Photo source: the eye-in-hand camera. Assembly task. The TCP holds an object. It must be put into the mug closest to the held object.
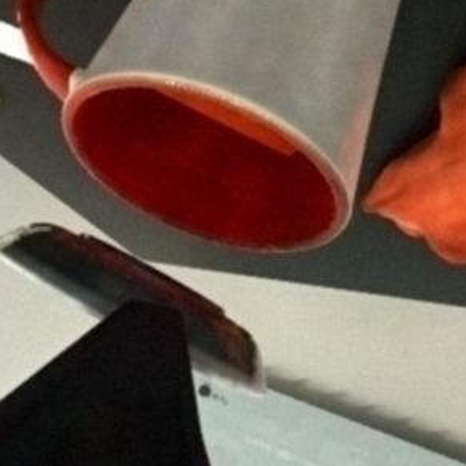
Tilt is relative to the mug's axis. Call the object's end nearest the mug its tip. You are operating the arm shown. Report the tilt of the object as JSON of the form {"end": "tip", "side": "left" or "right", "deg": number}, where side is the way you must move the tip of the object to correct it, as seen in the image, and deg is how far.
{"end": "tip", "side": "left", "deg": 6.0}
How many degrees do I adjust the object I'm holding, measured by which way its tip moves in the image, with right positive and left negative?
-6.0°
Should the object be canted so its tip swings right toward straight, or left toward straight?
Left
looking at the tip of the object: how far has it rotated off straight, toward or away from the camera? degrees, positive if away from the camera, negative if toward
-11.7°
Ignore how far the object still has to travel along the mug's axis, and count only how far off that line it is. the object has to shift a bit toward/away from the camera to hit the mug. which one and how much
away, 4 mm
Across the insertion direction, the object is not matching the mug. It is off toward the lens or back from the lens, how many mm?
Toward the lens, 4 mm.
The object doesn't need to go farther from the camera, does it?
Yes, it does.
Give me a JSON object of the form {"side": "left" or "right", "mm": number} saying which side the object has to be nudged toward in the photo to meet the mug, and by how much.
{"side": "right", "mm": 1}
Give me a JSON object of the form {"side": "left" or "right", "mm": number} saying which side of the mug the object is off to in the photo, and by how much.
{"side": "left", "mm": 1}
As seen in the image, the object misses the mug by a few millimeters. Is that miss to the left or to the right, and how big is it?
To the left, 1 mm
